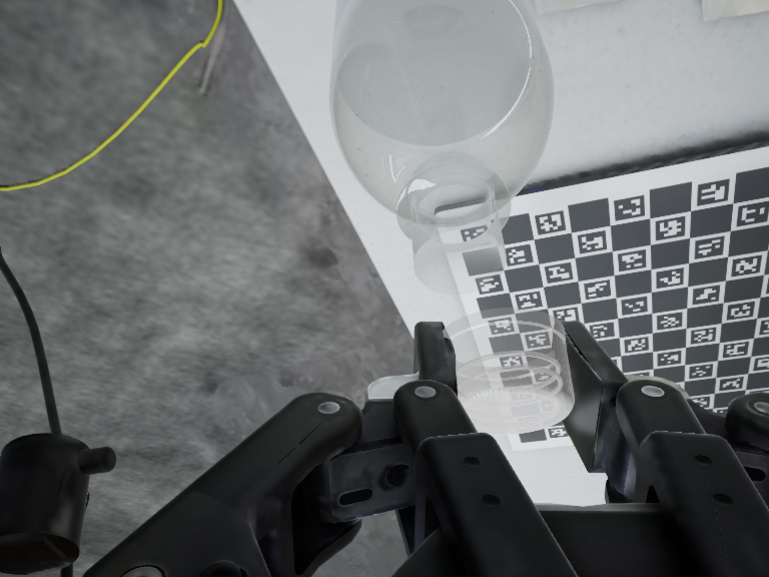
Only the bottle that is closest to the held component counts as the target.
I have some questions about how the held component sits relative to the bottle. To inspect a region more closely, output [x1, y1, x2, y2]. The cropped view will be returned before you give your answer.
[290, 100, 640, 450]
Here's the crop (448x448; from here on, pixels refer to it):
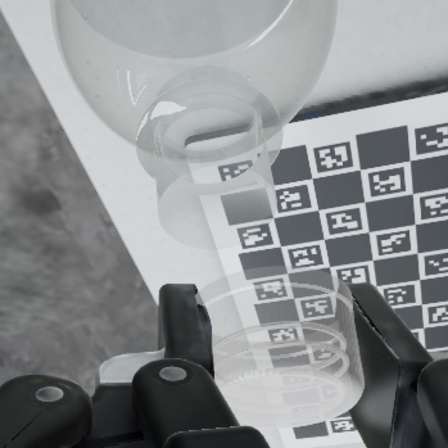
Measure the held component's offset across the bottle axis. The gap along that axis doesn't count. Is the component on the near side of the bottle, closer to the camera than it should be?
No
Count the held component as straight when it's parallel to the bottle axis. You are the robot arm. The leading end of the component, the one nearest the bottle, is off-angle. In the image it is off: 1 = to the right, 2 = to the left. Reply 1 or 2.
1
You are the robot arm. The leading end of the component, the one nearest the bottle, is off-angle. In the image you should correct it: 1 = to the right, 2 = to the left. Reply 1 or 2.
2
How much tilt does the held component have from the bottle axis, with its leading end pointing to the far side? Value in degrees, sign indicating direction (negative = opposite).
-10
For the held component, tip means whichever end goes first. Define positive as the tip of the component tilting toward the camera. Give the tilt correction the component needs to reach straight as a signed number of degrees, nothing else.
-10
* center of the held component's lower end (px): (269, 306)
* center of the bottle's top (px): (209, 146)
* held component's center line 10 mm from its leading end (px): (275, 354)
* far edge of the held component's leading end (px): (273, 340)
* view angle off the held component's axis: 63 deg
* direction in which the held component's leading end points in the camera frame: [0.00, -0.85, 0.53]
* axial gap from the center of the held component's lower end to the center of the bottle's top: 34 mm
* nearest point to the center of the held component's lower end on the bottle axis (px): (224, 269)
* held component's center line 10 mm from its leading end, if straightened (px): (276, 349)
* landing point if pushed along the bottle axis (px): (250, 184)
